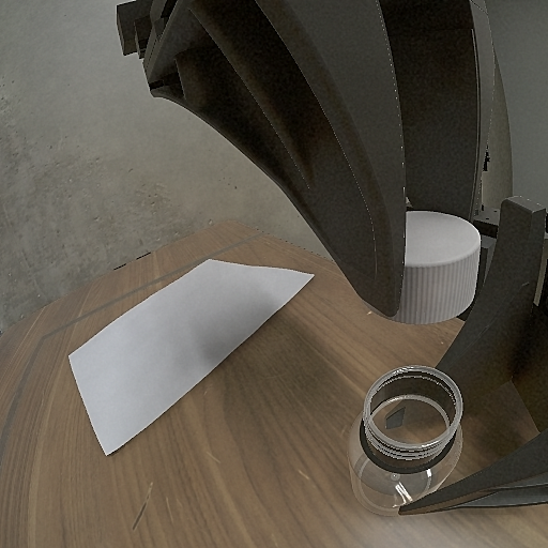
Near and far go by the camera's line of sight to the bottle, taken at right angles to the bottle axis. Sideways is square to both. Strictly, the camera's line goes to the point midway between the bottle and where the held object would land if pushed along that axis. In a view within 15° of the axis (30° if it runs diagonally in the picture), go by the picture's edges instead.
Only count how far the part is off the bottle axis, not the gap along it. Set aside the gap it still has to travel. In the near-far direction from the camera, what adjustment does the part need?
Move it nearer the camera.

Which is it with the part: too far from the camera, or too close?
Too far from the camera, 22.2 mm.
